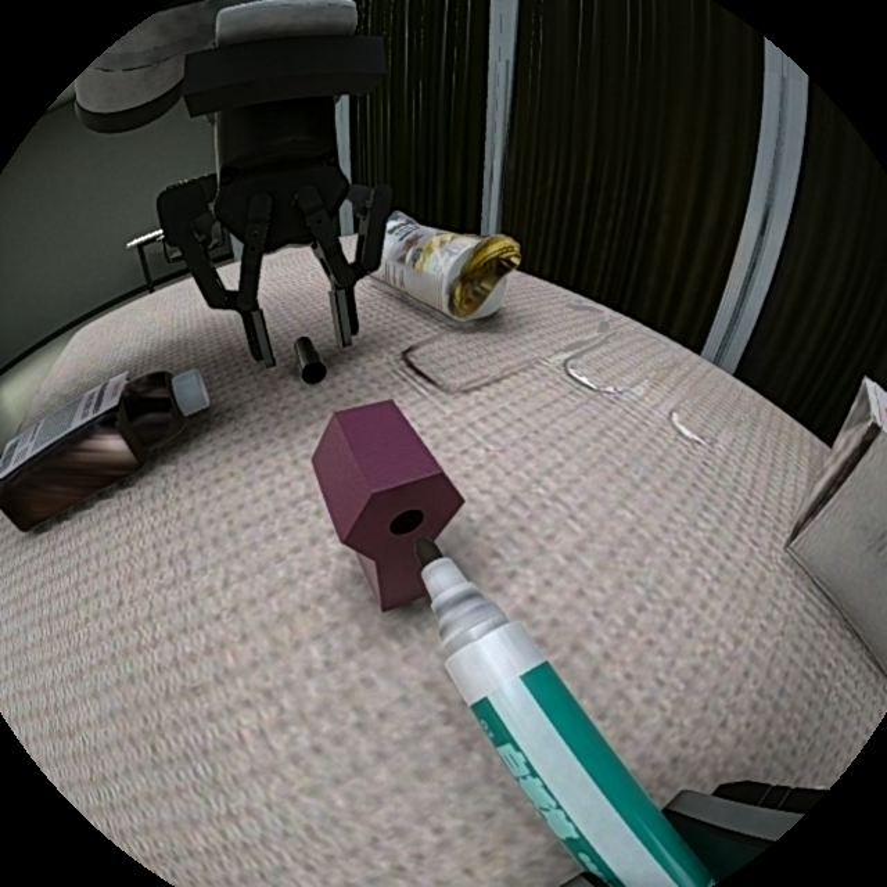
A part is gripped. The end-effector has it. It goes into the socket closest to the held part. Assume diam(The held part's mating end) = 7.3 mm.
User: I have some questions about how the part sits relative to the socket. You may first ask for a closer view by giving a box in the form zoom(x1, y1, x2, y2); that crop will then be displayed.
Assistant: zoom(320, 470, 510, 660)
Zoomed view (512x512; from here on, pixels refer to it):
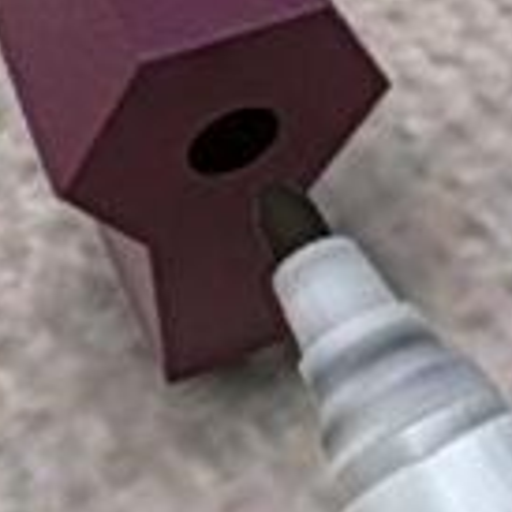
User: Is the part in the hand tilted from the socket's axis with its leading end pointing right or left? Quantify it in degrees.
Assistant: 0°
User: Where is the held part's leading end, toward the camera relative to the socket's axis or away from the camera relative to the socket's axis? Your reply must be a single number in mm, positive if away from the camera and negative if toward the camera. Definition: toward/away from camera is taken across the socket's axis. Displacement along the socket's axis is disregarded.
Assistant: -2.4
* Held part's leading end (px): (266, 182)
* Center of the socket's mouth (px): (234, 142)
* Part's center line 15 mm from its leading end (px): (356, 336)
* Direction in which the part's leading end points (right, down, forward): [-0.46, -0.60, 0.65]
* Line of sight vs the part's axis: 60°
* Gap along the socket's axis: 6.3 mm
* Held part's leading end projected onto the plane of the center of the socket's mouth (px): (233, 124)
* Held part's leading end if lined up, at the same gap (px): (266, 198)
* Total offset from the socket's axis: 2.5 mm
